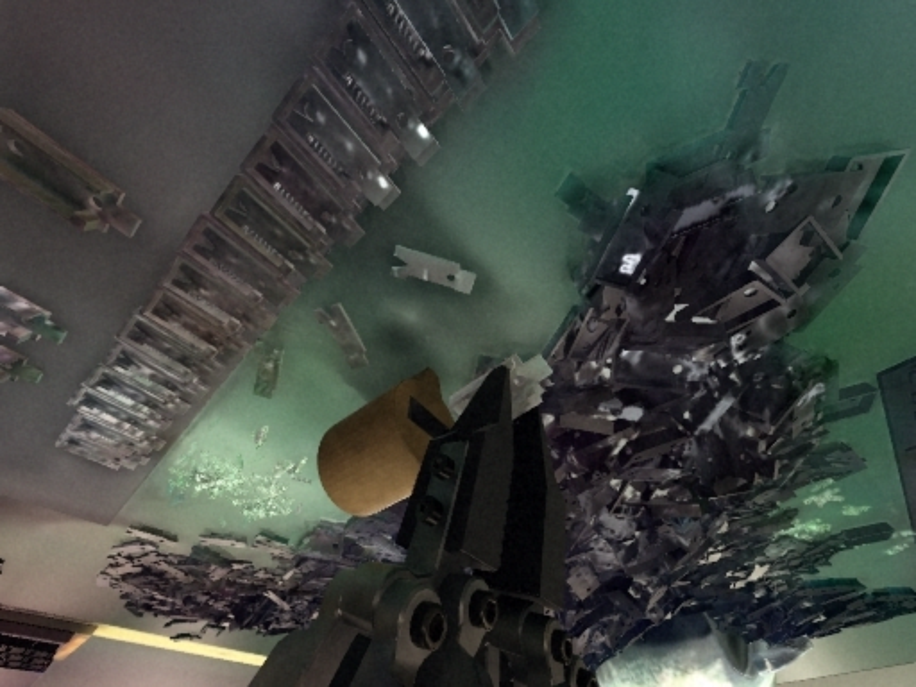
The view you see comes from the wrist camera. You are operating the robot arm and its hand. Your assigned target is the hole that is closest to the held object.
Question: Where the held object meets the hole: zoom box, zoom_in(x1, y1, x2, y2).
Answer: zoom_in(360, 290, 560, 490)
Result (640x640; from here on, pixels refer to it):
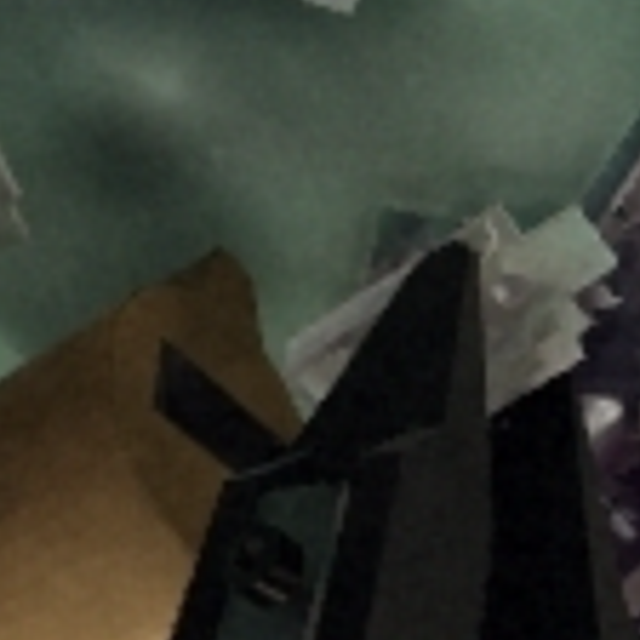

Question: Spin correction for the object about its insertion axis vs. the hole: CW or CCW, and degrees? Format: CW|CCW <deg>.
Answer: CCW 11

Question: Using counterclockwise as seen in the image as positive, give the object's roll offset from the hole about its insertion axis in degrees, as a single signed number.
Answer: -11

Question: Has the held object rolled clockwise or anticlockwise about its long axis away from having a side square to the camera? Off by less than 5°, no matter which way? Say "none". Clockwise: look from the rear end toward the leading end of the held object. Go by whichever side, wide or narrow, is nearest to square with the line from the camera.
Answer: Anticlockwise

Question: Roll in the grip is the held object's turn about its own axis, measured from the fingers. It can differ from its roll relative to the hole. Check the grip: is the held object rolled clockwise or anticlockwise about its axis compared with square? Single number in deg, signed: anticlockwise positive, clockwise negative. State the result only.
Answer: -11

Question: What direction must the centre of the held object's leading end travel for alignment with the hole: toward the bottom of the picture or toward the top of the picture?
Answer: Up

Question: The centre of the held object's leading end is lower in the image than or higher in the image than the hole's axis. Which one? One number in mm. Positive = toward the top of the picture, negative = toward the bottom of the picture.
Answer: -4.2
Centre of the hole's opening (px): x=227, y=429
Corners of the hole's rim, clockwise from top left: x=171, y=349, x=283, y=444, x=282, y=508, x=162, y=410
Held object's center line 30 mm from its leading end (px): x=541, y=280
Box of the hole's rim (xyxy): [162, 349, 283, 508]
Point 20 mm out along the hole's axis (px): x=356, y=356
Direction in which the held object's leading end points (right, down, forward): [-0.79, 0.56, 0.27]
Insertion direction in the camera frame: [-0.79, 0.52, 0.32]
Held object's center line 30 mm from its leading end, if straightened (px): x=546, y=293
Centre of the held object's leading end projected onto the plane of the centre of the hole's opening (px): x=241, y=460
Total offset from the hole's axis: 4.2 mm
